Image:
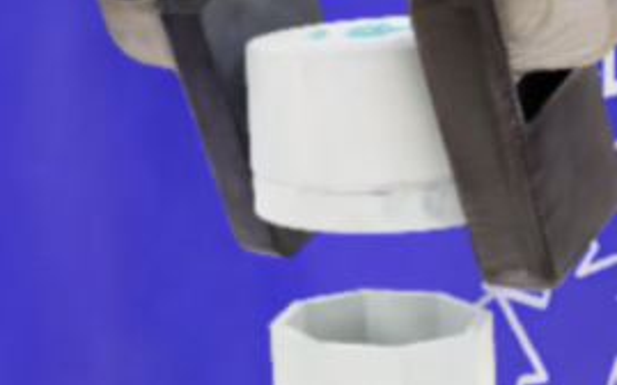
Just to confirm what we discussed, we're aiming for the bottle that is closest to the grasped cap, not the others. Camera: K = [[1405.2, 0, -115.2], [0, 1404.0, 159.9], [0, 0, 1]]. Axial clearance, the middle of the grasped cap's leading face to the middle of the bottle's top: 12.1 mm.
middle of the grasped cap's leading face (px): [385, 204]
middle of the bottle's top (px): [379, 318]
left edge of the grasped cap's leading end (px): [256, 210]
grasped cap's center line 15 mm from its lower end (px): [377, 79]
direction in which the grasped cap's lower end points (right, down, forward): [0.12, 0.98, 0.16]
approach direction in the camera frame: [0.11, 0.98, 0.16]
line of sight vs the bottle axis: 73 degrees
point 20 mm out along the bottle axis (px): [370, 149]
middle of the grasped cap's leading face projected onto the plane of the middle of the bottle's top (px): [390, 303]
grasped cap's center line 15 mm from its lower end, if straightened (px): [378, 79]
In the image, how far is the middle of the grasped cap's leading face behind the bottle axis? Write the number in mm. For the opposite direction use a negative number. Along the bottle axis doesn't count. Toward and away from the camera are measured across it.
6.0
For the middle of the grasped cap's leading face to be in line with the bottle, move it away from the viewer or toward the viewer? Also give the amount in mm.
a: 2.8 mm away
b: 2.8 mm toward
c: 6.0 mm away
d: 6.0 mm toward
d
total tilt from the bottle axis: 0 degrees
